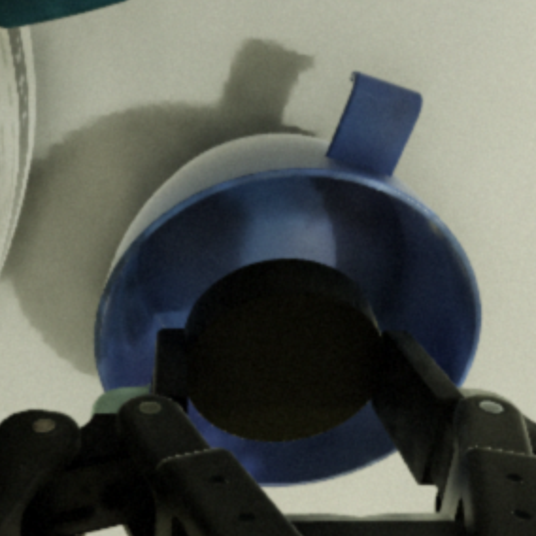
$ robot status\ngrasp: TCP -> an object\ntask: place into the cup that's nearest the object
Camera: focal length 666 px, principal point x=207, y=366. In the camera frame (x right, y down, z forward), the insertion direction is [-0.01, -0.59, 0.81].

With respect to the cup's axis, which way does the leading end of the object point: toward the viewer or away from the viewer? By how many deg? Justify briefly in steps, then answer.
If it were straight, the object would be seen about 34° from end-on
It's seen about 40° from end-on
Its tail end leans 40 - 34 = 6° away from the viewer, so its leading end points toward the viewer
So: Toward, 6°
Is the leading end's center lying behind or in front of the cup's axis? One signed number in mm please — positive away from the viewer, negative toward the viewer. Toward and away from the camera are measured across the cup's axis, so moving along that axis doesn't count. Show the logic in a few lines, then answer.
Leading end at x=277, y=338, cup at x=285, y=355
Gap along the axis ≈ 7.2 mm
Pushed straight in, it lands at x=275, y=323
Its miss has a component of 33.2 px toward the viewer
Scale that way ≈ 3.04 px/mm
Offset = 33.2 / 3.04 = 10.9 mm
So: -10.9
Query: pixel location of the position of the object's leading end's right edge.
x=373, y=320
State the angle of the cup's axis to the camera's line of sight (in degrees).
36°
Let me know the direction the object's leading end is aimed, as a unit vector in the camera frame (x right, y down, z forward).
[-0.04, -0.67, 0.74]
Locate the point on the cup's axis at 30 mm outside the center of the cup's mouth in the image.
x=298, y=426
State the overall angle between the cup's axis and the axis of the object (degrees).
6°
